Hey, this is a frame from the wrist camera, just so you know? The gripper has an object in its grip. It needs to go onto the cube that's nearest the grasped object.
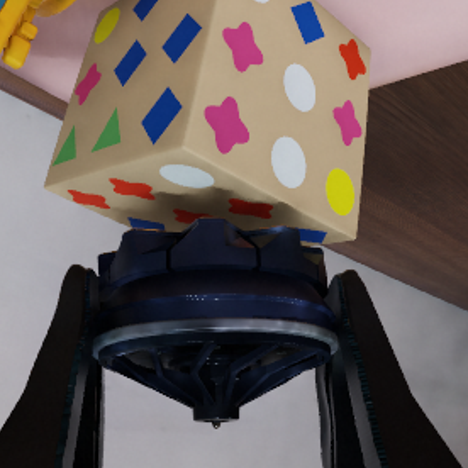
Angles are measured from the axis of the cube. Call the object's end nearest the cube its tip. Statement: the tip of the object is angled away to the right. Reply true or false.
false
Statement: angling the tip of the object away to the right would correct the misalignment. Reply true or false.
true
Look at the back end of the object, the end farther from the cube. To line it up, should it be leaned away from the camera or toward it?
Away
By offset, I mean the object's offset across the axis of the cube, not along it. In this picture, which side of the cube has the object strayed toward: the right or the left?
It has strayed toward the right.
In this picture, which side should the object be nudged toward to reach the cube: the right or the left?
It should be nudged toward the left.
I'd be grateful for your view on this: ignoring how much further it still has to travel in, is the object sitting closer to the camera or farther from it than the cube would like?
closer
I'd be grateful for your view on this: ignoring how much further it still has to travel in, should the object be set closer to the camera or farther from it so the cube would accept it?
farther
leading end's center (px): [210, 255]
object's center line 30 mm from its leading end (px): [213, 389]
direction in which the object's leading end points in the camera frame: [-0.02, -0.85, 0.52]
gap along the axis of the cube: 10 mm
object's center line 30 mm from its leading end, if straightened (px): [184, 388]
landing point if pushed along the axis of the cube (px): [218, 213]
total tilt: 12.7 degrees
